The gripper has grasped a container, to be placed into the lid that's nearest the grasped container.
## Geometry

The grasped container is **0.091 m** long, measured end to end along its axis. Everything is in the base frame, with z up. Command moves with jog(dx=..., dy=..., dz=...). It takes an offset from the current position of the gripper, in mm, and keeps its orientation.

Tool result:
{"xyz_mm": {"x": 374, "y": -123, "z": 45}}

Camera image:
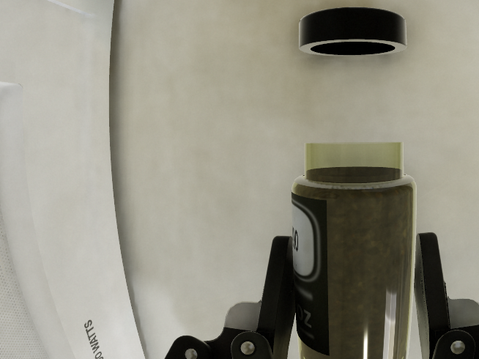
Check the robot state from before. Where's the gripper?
{"x": 374, "y": -123, "z": 45}
